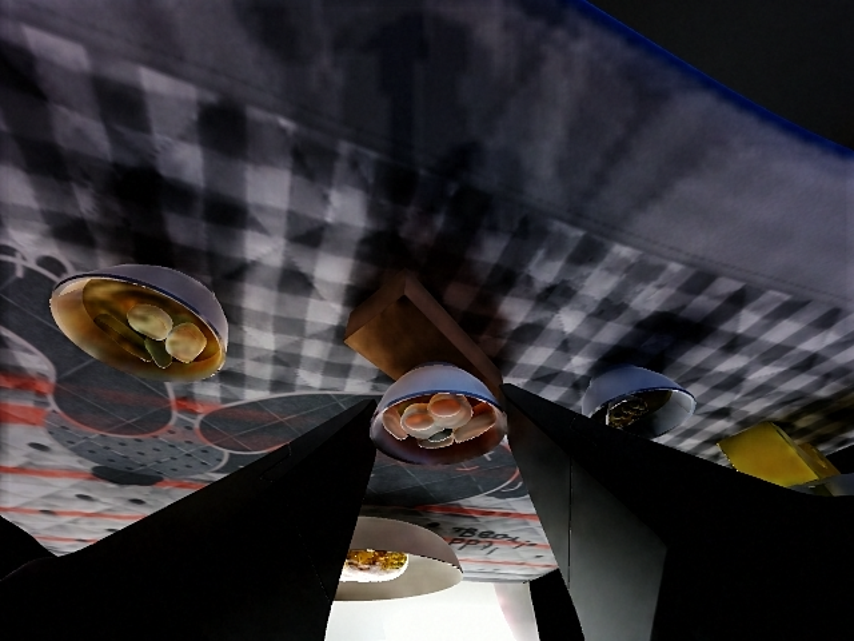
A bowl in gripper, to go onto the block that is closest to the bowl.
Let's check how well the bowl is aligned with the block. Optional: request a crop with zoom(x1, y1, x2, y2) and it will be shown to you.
zoom(230, 180, 540, 490)
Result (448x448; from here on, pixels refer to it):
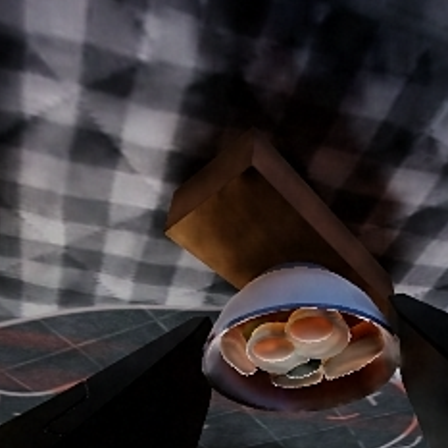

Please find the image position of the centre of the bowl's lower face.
(296, 291)

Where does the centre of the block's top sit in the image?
(295, 279)

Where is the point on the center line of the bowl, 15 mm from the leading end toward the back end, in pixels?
(299, 345)

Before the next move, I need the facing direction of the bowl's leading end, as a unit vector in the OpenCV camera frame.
[-0.03, -0.66, 0.75]

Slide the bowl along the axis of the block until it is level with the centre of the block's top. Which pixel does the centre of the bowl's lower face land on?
(296, 287)

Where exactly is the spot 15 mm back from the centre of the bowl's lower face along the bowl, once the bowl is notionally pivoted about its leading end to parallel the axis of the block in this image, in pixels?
(298, 345)

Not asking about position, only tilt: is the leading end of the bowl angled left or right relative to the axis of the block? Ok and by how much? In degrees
0.8° left

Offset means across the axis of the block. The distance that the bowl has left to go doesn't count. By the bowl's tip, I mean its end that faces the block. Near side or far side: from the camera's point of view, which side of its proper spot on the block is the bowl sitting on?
Far side

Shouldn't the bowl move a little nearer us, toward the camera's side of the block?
Yes
